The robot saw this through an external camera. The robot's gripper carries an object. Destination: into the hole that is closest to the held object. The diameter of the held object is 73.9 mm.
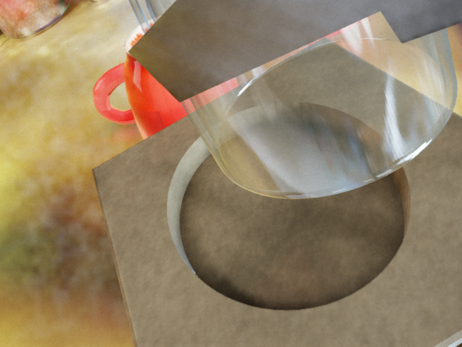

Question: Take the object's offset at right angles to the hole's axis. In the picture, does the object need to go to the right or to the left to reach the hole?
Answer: It needs to go to the left.

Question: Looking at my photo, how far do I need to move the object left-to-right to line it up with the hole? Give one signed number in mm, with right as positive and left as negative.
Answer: -16.7 mm

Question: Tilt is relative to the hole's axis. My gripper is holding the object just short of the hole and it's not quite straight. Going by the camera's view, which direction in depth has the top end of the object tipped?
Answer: Away from the camera

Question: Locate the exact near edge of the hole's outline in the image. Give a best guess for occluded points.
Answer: (287, 310)

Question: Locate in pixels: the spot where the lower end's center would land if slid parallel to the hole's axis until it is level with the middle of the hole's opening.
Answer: (315, 127)

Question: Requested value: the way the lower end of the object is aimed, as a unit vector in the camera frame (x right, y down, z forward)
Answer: [0.51, 0.67, 0.54]

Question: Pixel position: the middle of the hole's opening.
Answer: (273, 184)

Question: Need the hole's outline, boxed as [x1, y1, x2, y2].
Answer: [167, 101, 410, 310]

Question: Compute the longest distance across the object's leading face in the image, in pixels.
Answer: 251 px

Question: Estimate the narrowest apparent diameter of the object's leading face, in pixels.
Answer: 149 px

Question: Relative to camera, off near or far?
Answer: Far

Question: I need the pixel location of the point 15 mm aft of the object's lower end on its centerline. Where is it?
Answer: (299, 72)

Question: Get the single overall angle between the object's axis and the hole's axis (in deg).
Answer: 14 degrees
